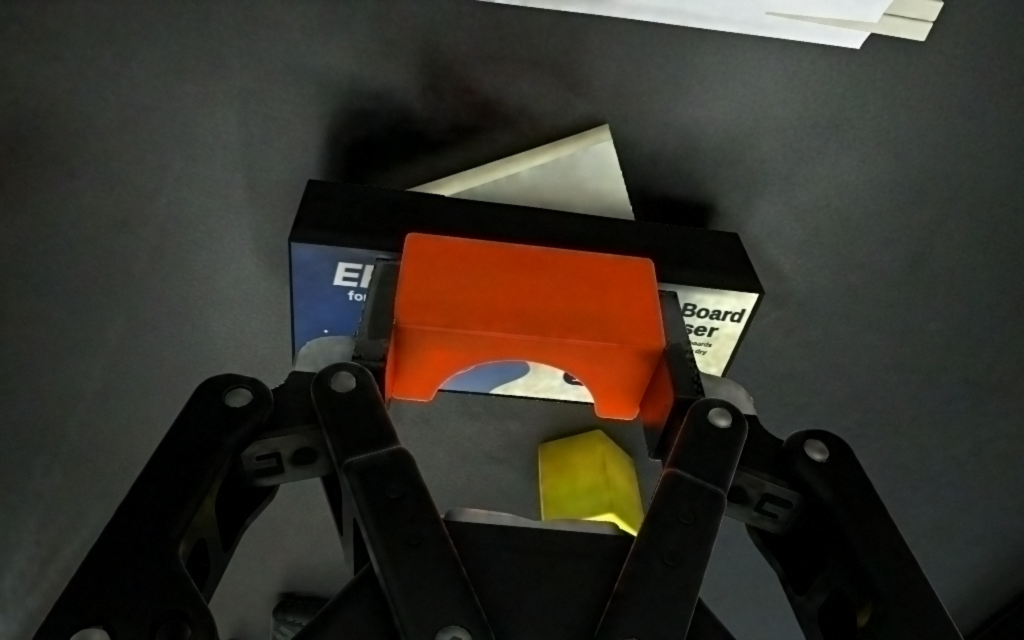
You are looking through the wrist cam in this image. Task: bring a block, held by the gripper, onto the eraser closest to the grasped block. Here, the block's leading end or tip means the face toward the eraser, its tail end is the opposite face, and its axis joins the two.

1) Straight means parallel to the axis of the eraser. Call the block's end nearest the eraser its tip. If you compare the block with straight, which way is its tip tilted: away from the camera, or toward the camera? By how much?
Toward the camera, 7 degrees

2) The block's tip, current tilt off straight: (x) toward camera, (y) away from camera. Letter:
x

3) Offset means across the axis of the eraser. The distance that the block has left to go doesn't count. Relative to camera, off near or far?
Near

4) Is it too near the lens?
Yes

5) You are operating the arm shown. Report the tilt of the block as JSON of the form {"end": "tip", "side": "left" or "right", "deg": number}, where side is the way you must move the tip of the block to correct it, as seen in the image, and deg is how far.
{"end": "tip", "side": "left", "deg": 3}

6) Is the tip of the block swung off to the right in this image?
Yes.

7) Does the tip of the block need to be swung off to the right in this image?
No.

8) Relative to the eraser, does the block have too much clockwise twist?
No.

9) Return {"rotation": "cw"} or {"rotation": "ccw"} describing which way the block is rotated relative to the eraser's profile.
{"rotation": "ccw"}

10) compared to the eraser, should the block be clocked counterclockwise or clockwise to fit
clockwise
